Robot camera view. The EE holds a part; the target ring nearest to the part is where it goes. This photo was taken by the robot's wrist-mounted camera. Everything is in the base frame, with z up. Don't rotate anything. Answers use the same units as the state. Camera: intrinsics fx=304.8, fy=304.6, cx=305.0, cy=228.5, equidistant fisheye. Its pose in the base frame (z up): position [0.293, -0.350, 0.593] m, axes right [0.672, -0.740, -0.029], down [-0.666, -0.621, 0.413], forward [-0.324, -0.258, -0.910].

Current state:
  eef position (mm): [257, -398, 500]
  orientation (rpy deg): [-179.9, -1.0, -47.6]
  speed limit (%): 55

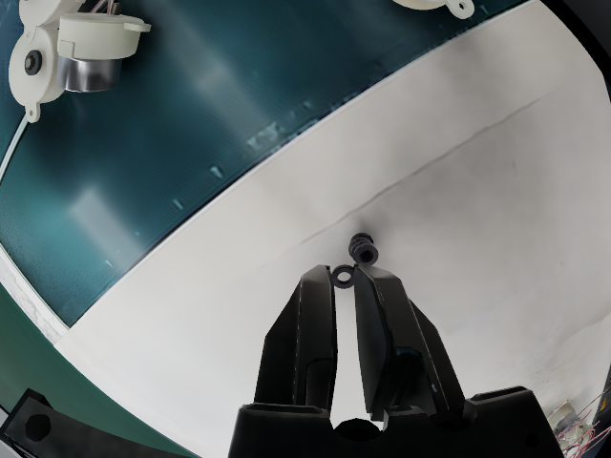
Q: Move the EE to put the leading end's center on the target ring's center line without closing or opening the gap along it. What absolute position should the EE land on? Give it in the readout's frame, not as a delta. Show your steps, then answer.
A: Now at [257, -398, 500]
Move by [9, -3, 0]
x: 257 + 9 = 266
y: -398 - 3 = -401
z: 500 + 0 = 500
Final answer: [266, -401, 500]

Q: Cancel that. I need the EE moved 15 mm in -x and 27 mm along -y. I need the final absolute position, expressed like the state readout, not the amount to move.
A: [242, -425, 500]
